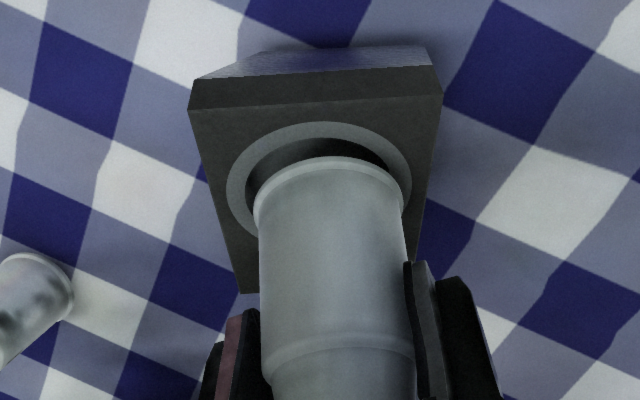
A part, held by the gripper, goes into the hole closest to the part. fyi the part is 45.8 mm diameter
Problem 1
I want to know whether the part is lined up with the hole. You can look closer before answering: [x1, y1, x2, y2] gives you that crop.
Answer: [130, 10, 520, 400]
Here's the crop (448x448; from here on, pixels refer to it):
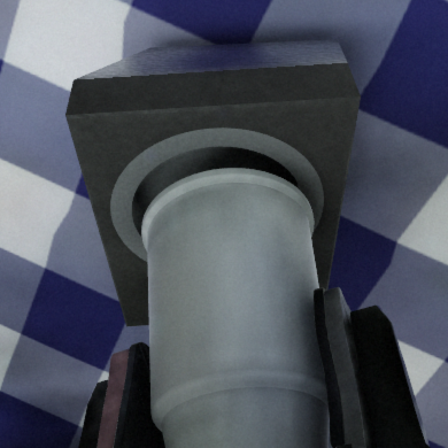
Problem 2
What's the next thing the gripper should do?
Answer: Tilt the part's tail end 3° towards the camera, pivoting on its leading end. Shift the part 2.4 mm left and 0.9 mm away from the camera. Then guide it straight in.
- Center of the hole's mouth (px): (217, 213)
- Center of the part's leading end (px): (227, 228)
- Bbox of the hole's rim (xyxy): [132, 146, 303, 266]
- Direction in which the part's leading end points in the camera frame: [-0.06, -0.76, 0.65]
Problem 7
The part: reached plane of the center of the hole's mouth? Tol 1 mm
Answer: No
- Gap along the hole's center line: 6.7 mm
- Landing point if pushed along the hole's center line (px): (226, 210)
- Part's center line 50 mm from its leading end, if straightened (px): (242, 405)
